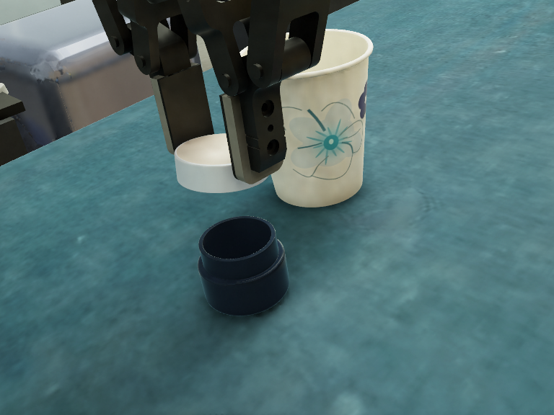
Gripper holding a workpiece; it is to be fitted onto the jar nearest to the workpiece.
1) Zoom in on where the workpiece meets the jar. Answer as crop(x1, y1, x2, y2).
crop(150, 90, 350, 290)
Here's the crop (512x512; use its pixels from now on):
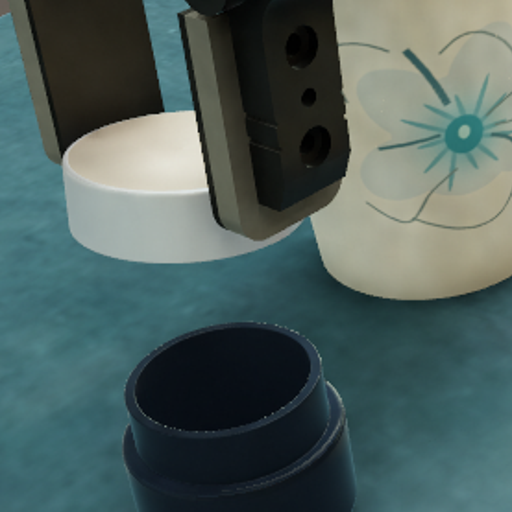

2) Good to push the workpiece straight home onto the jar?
Not yet. Tilt the workpiece's top 7° left and 6° to the near side, pivoting on its leading end. Then guide it straight on.
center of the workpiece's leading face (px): (188, 215)
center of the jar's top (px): (222, 376)
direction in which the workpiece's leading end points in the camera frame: [0.04, 0.90, 0.43]
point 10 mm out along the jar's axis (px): (212, 331)
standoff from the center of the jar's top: 33.5 mm
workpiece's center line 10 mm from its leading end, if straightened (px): (177, 163)
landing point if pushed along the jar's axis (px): (222, 375)
